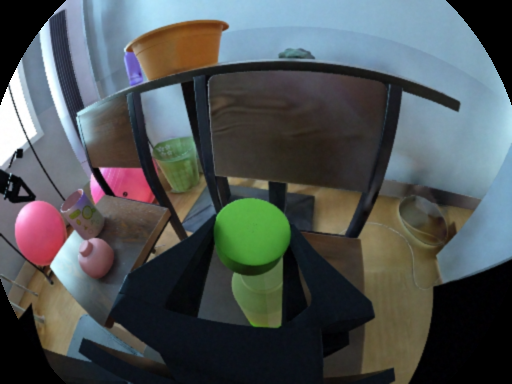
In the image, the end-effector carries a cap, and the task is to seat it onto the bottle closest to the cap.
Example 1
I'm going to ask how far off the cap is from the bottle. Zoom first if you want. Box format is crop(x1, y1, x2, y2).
crop(180, 200, 310, 330)
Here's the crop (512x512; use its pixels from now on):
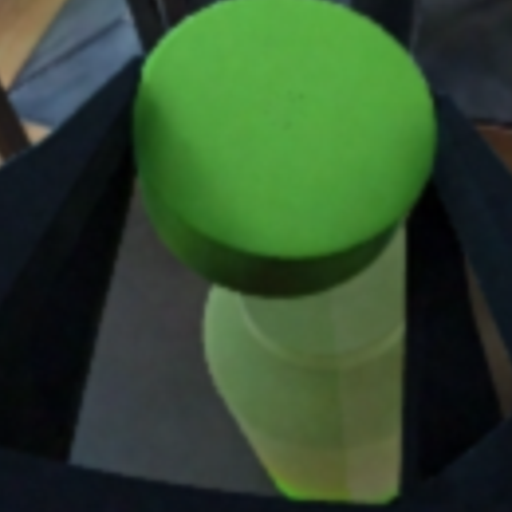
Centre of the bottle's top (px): (327, 269)
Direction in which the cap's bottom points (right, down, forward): [-0.11, 0.66, 0.75]
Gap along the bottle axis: 40.2 mm
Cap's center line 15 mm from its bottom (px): (283, 131)
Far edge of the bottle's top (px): (315, 191)

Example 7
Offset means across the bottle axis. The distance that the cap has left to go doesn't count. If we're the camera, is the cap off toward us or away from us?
away from us

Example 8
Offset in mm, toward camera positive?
-2.1 mm
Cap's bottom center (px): (275, 171)
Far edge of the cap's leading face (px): (264, 59)
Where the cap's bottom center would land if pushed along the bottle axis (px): (292, 265)

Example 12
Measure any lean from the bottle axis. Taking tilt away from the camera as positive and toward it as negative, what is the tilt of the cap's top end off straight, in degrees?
-8°
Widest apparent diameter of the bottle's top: 186 px
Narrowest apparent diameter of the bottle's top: 164 px
